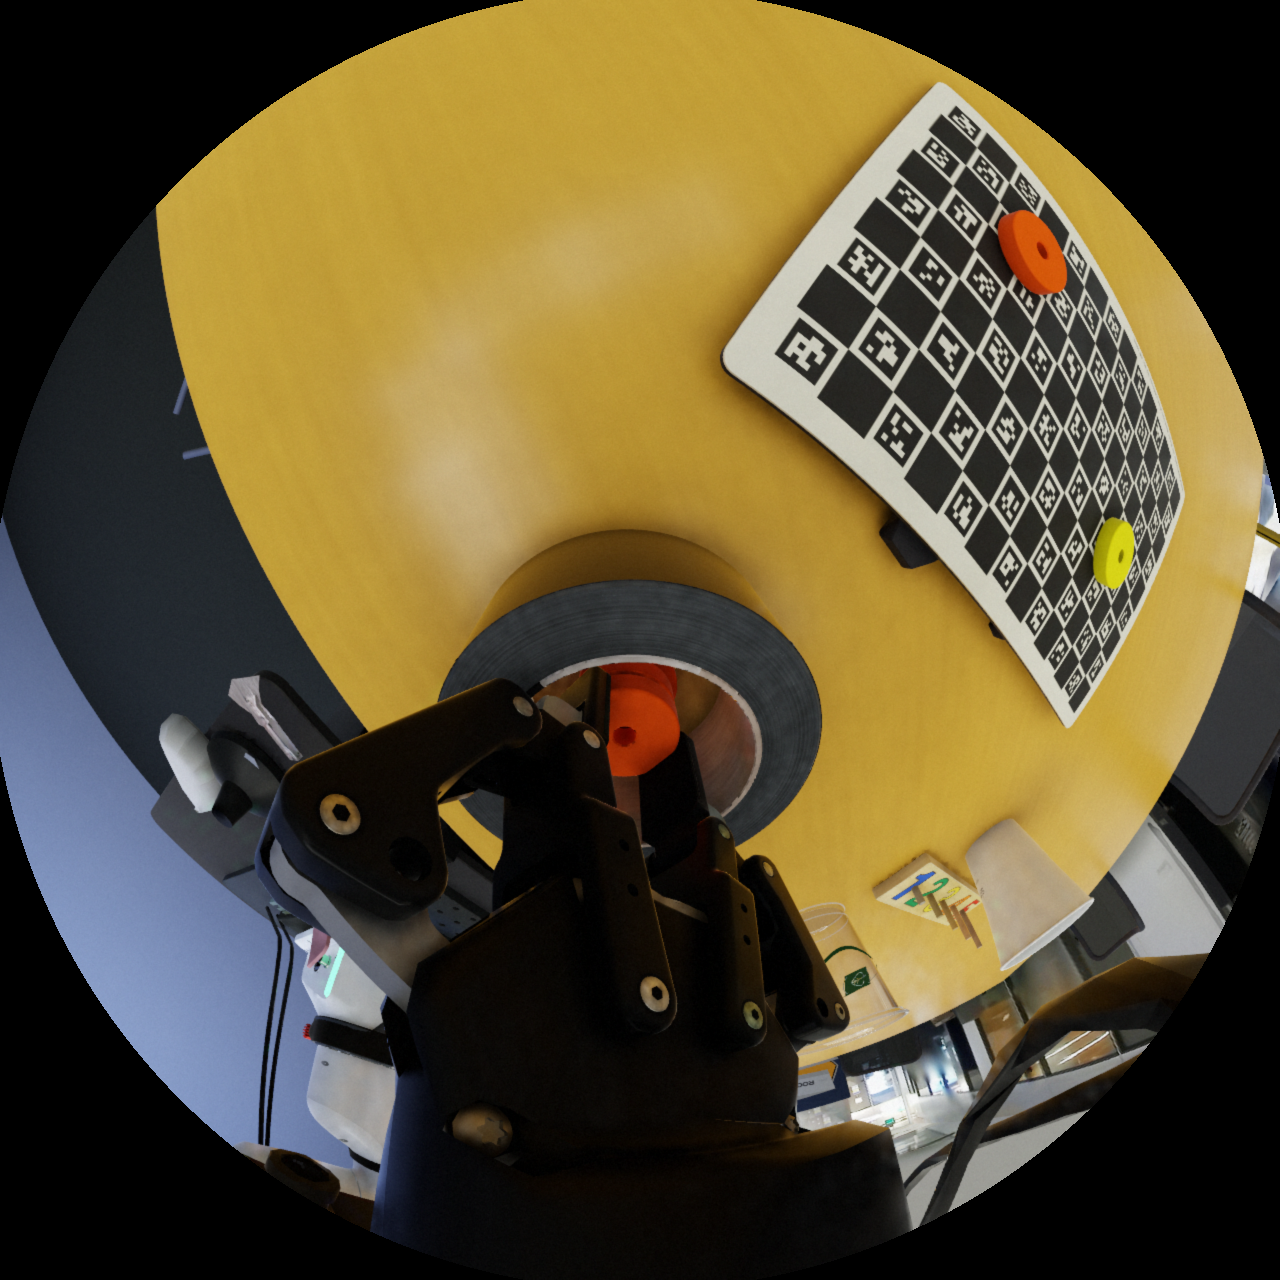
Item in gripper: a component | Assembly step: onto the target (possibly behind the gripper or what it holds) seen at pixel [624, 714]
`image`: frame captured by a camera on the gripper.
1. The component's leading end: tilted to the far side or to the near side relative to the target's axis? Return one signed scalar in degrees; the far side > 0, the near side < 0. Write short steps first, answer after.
Leading end at (624, 718)
10 mm back along its center line: (624, 736)
If it were straight, that would be at (625, 738)
The difference has a component of 1.3 px to the near side
At about 2.34 px/mm, that's 1.3 / 2.34 = 0.6 mm
Its rear end leans asin(0.6 / 10) = 3° that way, so its leading end points to the far side
Answer: 3
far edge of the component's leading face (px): (625, 759)
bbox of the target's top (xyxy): [571, 670, 676, 752]
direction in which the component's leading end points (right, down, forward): [-0.04, -0.42, 0.91]
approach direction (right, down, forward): [-0.05, -0.47, 0.88]
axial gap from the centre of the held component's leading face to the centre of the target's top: 2.6 mm
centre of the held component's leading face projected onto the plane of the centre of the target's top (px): (624, 714)
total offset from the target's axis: 0.1 mm
